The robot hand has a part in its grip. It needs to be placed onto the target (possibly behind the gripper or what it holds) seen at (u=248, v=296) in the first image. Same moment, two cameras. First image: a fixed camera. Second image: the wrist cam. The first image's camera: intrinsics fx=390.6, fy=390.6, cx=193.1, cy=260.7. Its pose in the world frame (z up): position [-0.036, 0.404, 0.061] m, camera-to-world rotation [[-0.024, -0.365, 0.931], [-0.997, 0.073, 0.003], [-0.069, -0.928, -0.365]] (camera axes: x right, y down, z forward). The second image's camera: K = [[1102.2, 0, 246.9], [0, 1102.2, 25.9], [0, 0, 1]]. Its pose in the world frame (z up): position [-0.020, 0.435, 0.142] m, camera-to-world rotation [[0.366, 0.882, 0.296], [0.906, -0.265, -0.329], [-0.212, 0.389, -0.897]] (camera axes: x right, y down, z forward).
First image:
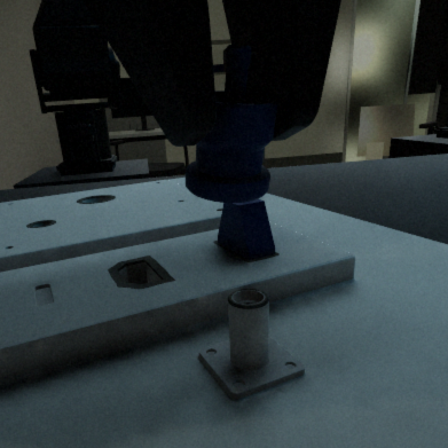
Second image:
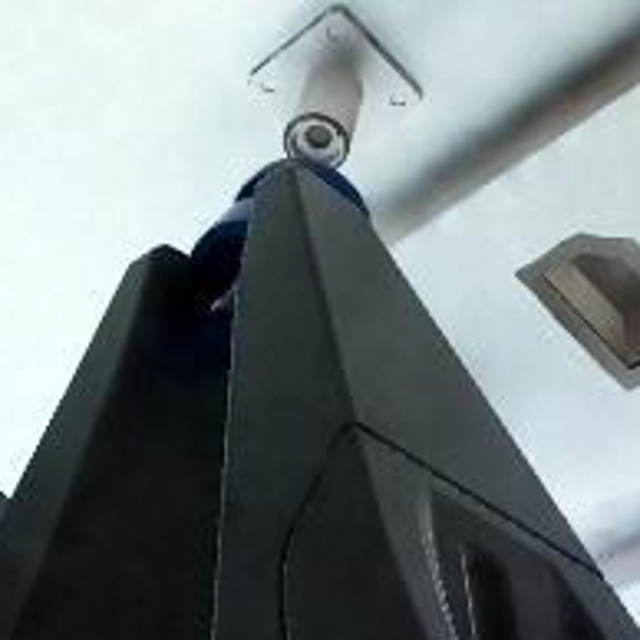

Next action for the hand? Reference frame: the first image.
Tilt the part's rear end 7 degrees to the left and 9 degrees away from the viewer, pivoting on its leading end. Shift the part 3.5 mm to the right and 3.4 mm away from the viewer. Then push it straight on.
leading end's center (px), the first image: (226, 187)
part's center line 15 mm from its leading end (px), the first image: (234, 96)
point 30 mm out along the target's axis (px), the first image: (245, 144)
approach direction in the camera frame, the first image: [0.07, 0.93, 0.37]
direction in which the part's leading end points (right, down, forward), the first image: [-0.04, 0.85, 0.52]
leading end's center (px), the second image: (304, 222)
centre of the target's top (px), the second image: (315, 145)
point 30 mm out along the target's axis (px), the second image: (267, 293)
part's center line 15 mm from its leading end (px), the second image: (251, 291)
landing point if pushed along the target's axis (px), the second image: (336, 117)
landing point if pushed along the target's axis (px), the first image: (231, 305)

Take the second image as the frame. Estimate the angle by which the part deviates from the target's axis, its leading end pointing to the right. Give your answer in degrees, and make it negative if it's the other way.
+11

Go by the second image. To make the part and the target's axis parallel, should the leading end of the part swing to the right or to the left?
left

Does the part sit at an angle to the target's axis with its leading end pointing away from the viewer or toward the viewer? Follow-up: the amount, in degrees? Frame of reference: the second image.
away, 5 degrees

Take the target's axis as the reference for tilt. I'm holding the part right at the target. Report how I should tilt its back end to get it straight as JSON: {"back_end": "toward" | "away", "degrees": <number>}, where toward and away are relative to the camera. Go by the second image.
{"back_end": "away", "degrees": 5}
